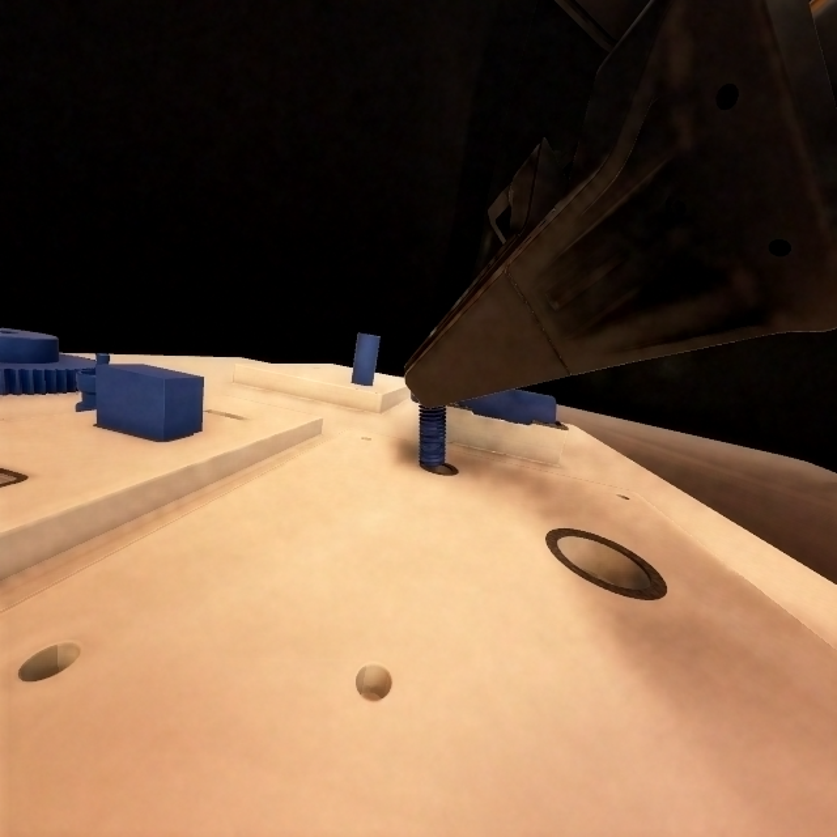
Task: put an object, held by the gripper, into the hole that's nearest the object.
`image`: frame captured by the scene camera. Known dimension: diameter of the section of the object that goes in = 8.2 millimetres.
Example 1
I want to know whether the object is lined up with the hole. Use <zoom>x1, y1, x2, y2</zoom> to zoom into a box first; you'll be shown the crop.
<zoom>360, 360, 500, 500</zoom>
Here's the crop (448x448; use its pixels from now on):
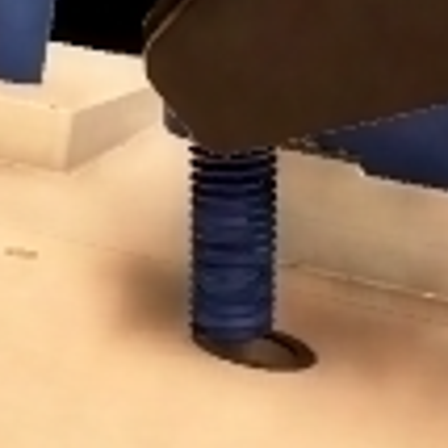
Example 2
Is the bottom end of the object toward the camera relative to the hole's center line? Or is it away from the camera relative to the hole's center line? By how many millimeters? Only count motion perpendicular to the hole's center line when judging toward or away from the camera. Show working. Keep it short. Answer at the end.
Lower end at (232, 327), hole at (253, 345)
Gap along the axis ≈ 1.8 mm
Pushed straight in, it lands at (228, 344)
Its miss has a component of 4.5 px toward the camera
Scale that way ≈ 3.4 px/mm
Offset = 4.5 / 3.4 = 1.3 mm
Final answer: Toward, 1.3 mm
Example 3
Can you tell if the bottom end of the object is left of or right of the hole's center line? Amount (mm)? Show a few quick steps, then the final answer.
Lower end at (232, 327), hole at (253, 345)
Gap along the axis ≈ 1.8 mm
Pushed straight in, it lands at (228, 344)
Its miss has a component of 24.8 px left
Scale that way ≈ 10.16 px/mm
Offset = 24.8 / 10.16 = 2.4 mm
Final answer: Left, 2.4 mm
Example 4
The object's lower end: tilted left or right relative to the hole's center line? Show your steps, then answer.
Lower end at (232, 327)
10 mm back along its center line: (233, 230)
If it were straight, that would be at (251, 229)
The difference has a component of 17.2 px left
At about 10.5 px/mm, that's 17.2 / 10.5 = 1.6 mm
Its back end leans asin(1.6 / 10) = 9° that way, so its lower end points right
Final answer: Right
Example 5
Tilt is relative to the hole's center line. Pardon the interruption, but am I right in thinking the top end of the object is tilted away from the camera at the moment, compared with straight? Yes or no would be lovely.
No
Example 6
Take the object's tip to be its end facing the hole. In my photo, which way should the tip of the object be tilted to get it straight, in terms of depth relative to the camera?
Toward the camera
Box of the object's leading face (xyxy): [189, 310, 274, 345]
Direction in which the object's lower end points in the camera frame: [0.00, 0.96, 0.29]
